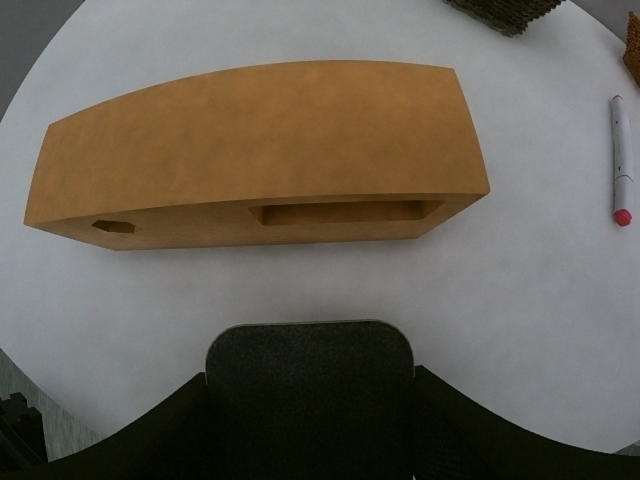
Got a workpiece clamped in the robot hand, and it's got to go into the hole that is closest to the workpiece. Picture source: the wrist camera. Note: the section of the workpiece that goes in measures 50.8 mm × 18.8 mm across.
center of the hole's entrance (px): (347, 213)
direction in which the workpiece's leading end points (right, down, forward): [-0.05, -0.96, 0.26]
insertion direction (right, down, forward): [-0.04, -0.98, 0.19]
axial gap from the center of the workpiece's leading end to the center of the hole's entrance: 2.93 cm
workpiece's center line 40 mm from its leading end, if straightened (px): (313, 453)
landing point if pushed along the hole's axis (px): (303, 212)
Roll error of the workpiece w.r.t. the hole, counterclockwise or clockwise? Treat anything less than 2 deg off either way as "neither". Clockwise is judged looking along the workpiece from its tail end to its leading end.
clockwise
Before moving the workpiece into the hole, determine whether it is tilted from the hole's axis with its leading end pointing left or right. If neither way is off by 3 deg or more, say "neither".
neither
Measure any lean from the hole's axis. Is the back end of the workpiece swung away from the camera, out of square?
No
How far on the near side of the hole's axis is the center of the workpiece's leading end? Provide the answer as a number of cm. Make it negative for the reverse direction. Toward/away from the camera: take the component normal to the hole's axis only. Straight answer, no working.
+0.33
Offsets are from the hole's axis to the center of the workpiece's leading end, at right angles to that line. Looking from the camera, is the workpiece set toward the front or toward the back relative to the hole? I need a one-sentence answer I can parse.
It is set toward the front.
